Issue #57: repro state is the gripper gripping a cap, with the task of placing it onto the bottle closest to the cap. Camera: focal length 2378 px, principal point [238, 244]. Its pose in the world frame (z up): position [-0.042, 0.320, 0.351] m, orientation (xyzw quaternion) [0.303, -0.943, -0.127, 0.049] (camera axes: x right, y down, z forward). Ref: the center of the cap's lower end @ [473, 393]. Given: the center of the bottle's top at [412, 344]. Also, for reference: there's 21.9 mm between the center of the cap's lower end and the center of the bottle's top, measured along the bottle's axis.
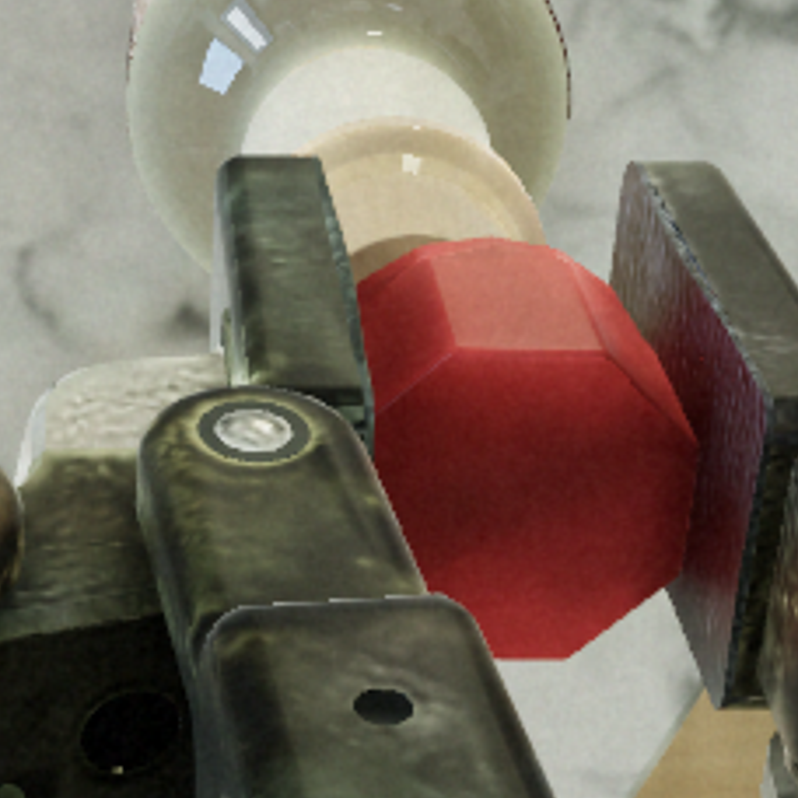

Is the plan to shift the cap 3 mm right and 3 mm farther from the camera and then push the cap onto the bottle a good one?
Not yet. That move goes the wrong way. Tilt the cap's back end 11.6 degrees closer to the camera, pivoting on its leading end. Shift the cap 3 mm left and 3 mm farther from the camera. Then slide it straight on.

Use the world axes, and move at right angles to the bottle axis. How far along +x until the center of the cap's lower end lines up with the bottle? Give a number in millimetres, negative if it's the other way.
0

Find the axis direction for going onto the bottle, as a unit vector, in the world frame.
[0.00, 0.00, -1.00]

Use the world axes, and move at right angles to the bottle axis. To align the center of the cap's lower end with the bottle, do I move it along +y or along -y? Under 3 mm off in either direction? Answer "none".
+y

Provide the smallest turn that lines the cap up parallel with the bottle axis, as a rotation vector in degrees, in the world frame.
[7, 9, 0]

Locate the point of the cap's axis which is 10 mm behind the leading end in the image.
[498, 471]

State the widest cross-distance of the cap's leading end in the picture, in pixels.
346

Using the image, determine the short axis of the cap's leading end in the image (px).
298

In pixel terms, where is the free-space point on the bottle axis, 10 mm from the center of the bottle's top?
[424, 387]

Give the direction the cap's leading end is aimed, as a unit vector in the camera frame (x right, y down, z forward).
[-0.07, -0.45, 0.89]

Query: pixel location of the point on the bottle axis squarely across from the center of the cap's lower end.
[440, 443]

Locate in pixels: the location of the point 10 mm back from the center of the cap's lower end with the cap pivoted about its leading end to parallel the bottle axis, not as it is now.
[491, 444]

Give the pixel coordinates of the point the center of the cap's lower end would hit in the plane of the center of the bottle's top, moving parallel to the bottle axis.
[442, 299]

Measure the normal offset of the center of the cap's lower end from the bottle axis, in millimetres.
4
